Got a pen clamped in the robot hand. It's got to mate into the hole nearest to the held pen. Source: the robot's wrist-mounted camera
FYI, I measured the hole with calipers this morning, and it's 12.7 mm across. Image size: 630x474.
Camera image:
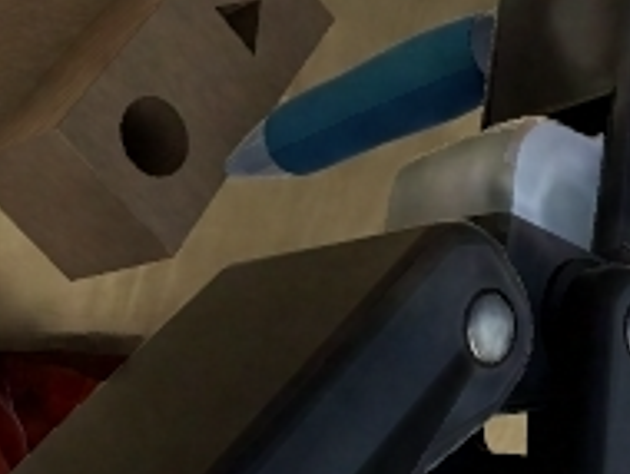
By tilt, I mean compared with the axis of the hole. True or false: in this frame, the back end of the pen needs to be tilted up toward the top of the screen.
False
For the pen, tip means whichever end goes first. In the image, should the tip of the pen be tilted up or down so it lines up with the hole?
up
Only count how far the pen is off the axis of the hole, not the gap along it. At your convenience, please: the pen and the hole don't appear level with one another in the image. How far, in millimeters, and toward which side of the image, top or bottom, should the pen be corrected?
Toward the top, 8.4 mm
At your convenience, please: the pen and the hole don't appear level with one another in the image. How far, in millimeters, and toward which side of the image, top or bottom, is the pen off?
Toward the bottom, 8.4 mm
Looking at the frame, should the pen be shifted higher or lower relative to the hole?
Higher
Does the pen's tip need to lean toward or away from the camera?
It needs to lean away from the camera.
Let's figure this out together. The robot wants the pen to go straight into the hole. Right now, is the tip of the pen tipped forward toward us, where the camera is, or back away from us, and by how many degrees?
Forward toward us, 4 degrees.
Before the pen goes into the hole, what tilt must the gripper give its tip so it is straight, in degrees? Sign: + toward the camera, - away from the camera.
-4°
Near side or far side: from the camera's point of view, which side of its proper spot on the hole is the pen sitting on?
Far side
